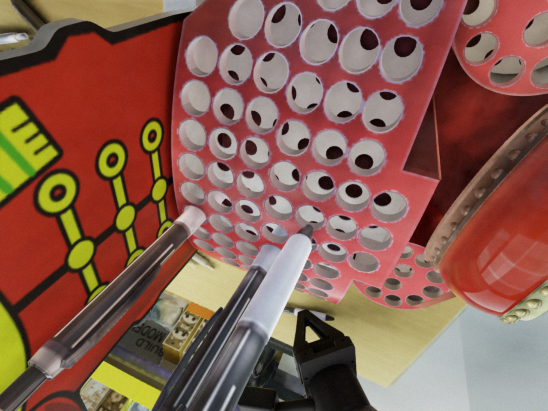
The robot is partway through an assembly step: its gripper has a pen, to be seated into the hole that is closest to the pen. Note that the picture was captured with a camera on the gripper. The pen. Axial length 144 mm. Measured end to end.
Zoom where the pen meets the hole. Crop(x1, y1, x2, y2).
crop(240, 180, 350, 290)
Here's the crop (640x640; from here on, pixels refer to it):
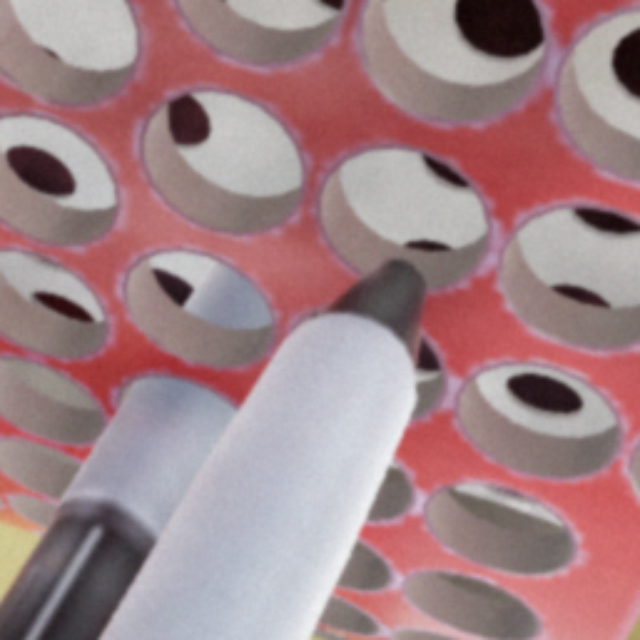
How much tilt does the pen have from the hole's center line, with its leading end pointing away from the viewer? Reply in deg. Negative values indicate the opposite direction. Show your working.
If it were straight, the pen would be seen about 41° from end-on
It's seen about 39° from end-on
Its tail end leans 41 - 39 = 2° toward the viewer, so its leading end points away from the viewer
Answer: 2
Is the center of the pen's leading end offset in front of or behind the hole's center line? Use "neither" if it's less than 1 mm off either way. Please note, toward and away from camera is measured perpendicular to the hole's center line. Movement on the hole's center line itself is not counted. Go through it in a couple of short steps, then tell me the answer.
Leading end at [403, 272], hole at [401, 219]
Gap along the axis ≈ 2.2 mm
Pushed straight in, it lands at [411, 255]
Its miss has a component of 29.4 px away from the viewer
Scale that way ≈ 10.07 px/mm
Offset = 29.4 / 10.07 = 2.9 mm
Answer: behind
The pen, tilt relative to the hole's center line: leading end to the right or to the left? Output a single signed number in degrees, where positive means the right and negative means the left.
3
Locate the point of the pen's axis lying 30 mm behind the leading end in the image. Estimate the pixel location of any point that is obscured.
[262, 535]
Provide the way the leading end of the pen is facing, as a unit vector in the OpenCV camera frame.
[0.38, -0.50, 0.78]
